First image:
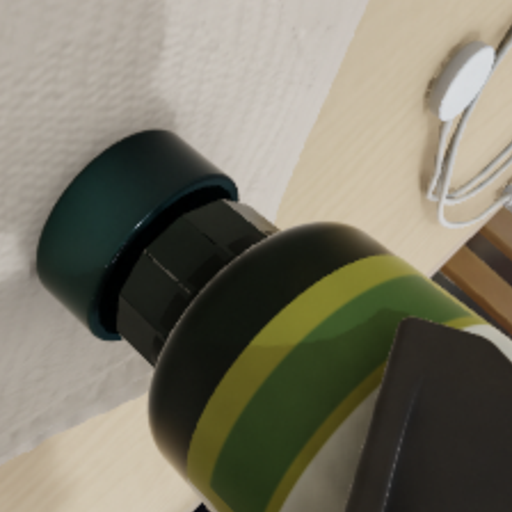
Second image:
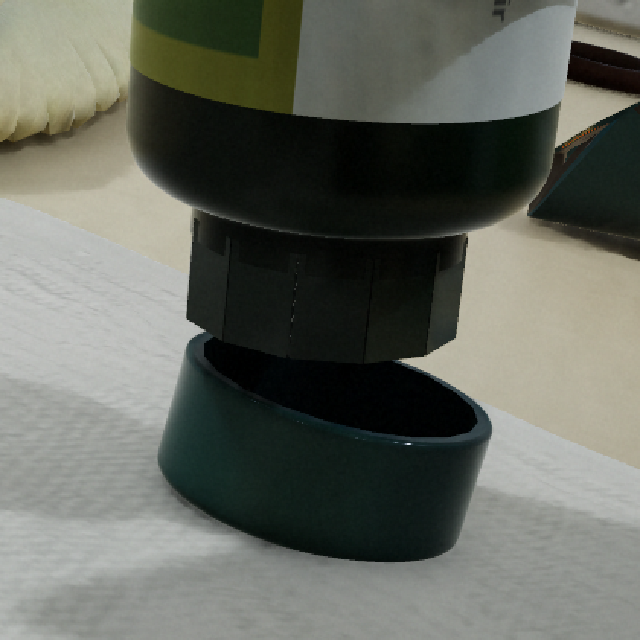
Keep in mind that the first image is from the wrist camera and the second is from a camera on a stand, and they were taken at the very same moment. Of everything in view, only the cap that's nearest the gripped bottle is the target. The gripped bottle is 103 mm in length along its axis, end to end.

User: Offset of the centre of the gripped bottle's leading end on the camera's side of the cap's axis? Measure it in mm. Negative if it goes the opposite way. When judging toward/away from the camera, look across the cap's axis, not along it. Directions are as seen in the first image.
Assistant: 4.7
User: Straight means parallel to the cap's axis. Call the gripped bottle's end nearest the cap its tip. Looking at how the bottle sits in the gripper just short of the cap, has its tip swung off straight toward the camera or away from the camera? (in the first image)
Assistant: Its tip has swung 10° away from the camera.
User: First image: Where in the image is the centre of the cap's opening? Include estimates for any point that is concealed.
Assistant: x=167, y=261
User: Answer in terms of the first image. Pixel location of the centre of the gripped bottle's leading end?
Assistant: x=190, y=278
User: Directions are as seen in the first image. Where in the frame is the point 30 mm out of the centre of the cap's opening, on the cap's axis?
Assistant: x=285, y=366
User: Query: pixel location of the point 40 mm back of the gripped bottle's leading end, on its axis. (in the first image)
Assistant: x=351, y=423
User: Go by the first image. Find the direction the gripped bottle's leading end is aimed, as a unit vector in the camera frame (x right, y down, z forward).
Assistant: [-0.62, -0.57, 0.54]
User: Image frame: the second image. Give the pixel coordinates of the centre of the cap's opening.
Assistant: x=340, y=383
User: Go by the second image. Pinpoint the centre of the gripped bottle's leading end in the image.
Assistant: x=319, y=317
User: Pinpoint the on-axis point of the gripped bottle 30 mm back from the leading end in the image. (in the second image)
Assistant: x=344, y=72
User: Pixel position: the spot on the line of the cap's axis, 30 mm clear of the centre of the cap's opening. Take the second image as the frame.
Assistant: x=408, y=148
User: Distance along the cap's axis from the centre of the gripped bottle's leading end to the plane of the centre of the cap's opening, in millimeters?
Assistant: 7.6 mm
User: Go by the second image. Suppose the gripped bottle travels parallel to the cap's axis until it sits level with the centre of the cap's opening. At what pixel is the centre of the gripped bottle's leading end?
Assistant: x=302, y=375
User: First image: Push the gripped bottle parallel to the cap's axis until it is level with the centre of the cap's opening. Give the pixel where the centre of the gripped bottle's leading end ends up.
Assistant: x=161, y=252
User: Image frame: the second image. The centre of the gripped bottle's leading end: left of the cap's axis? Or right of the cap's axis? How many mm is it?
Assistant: Left, 4.6 mm
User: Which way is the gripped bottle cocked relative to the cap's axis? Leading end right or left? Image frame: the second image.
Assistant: Right
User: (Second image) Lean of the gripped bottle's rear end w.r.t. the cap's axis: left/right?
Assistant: Left
